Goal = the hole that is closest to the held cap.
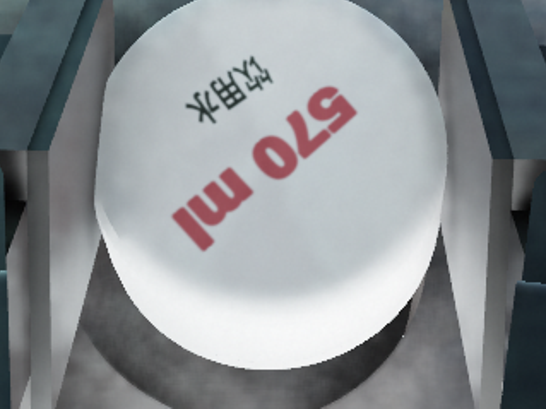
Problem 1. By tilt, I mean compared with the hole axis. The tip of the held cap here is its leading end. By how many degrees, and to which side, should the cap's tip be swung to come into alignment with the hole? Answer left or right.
7 degrees, left

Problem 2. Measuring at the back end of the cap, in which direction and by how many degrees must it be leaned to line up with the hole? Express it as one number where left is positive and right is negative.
-7°

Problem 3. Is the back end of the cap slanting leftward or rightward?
It slants leftward.

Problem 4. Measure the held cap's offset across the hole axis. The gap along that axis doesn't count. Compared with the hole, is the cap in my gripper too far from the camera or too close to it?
It's too far from the camera.

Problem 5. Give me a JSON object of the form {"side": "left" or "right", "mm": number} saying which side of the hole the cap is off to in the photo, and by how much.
{"side": "right", "mm": 2}

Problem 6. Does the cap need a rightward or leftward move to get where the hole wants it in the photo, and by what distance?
Leftward, 2 mm

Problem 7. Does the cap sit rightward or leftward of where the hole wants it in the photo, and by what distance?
Rightward, 2 mm
